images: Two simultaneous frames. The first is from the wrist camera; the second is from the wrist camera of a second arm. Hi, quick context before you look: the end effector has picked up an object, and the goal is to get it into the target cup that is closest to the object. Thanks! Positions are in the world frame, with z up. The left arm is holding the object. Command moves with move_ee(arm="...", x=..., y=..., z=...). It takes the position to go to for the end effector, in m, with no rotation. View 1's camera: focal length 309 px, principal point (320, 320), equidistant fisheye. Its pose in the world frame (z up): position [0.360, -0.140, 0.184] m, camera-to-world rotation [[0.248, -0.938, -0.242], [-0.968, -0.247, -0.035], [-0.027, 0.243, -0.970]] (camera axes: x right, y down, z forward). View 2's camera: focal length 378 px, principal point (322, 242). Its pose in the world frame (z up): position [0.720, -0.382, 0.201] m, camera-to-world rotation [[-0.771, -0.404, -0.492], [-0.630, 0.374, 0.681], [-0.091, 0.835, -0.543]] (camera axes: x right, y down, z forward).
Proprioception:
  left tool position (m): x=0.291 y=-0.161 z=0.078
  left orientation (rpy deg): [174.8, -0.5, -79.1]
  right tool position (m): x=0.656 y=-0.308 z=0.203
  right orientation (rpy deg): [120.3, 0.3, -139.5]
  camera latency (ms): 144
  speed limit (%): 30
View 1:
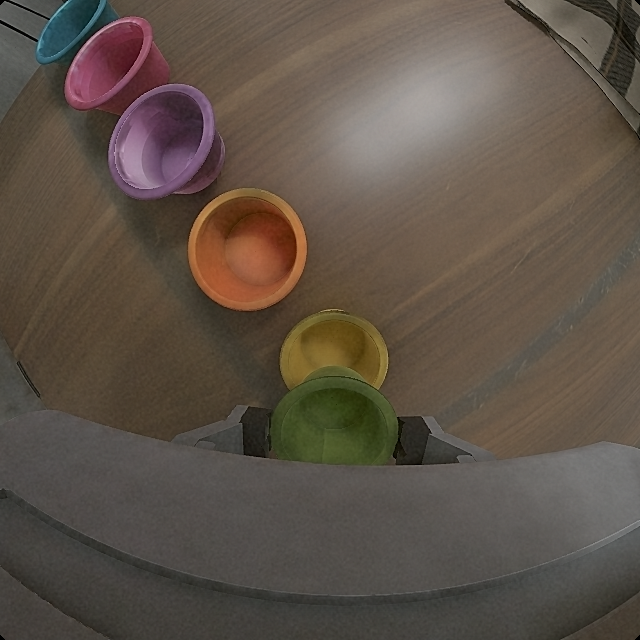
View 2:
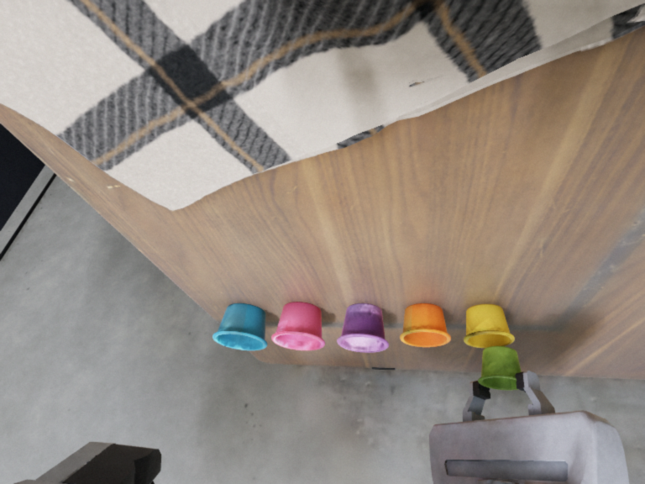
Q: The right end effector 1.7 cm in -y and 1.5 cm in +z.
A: move_ee(arm="right", x=0.656, y=-0.325, z=0.218)
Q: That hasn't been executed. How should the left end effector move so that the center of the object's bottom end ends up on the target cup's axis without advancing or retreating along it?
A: move_ee(arm="left", x=0.305, y=-0.157, z=0.078)
